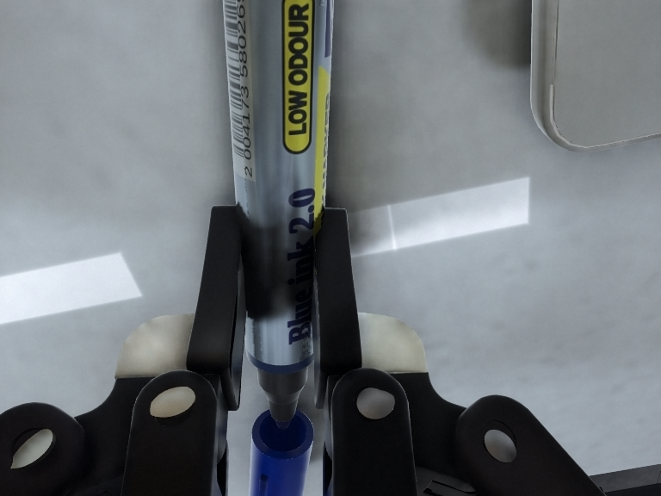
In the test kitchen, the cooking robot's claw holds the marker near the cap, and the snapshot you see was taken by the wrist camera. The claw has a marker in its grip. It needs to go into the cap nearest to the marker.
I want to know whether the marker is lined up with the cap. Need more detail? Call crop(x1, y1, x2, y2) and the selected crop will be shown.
crop(220, 360, 340, 480)
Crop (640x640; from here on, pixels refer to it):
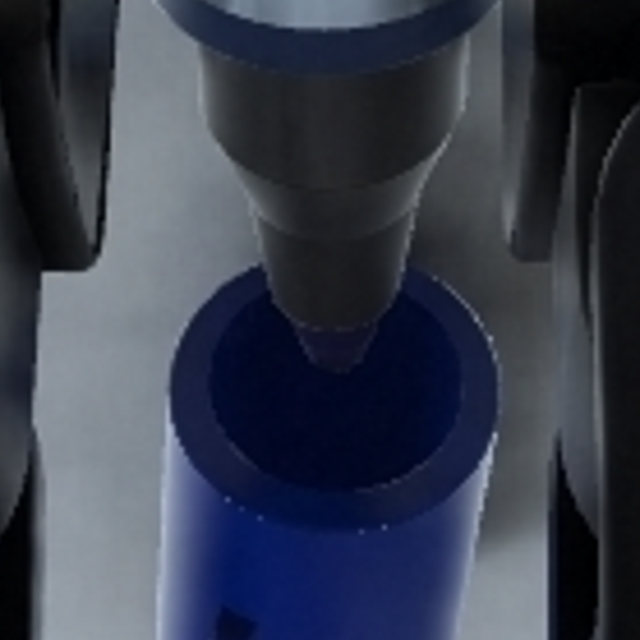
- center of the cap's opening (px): (336, 379)
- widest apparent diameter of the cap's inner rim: 255 px
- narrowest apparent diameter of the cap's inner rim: 216 px
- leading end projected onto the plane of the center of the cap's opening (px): (334, 376)
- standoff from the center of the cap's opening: 0.10 cm
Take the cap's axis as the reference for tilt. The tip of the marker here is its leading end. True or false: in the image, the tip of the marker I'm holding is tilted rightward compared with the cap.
True
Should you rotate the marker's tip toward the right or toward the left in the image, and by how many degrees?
Toward the left, 5°
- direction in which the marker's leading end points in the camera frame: [-0.05, 0.85, 0.53]
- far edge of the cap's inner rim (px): (349, 275)
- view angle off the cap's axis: 37°
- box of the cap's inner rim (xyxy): [207, 274, 462, 492]
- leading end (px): (336, 364)
